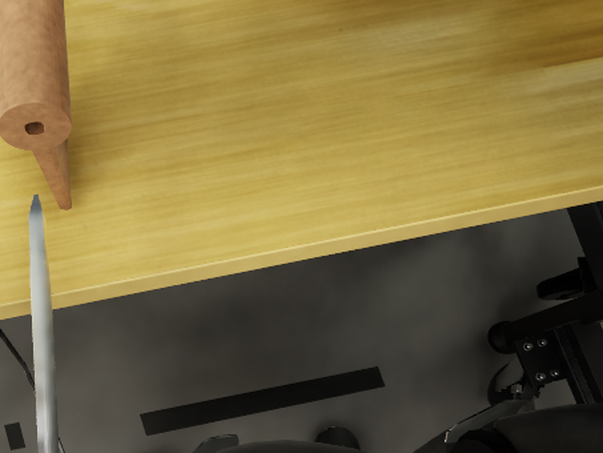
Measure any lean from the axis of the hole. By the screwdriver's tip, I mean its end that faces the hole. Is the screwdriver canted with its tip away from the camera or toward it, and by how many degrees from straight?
Tip toward the camera, 7°
